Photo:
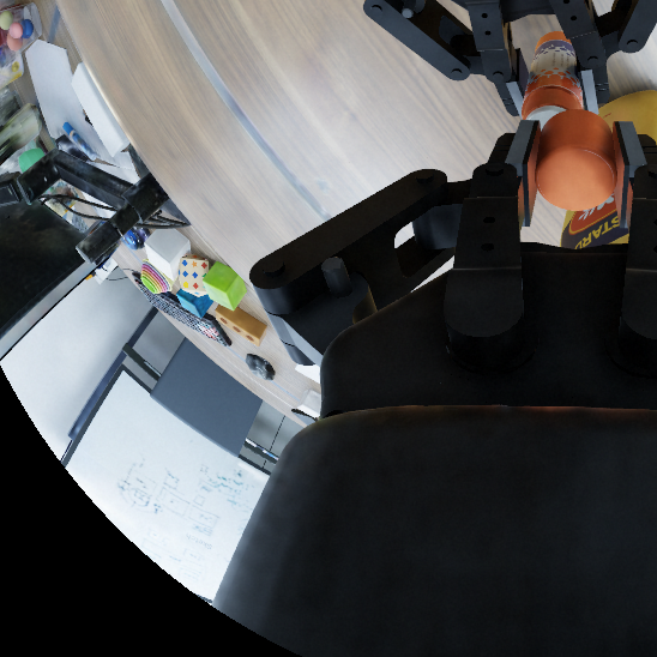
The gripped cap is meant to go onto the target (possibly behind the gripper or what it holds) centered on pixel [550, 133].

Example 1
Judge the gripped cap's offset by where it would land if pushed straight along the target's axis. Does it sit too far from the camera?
No.

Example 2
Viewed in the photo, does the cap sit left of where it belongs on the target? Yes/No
No

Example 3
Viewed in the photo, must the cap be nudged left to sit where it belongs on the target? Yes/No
Yes

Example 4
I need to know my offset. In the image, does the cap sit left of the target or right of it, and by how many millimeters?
Right of it, 10.3 mm
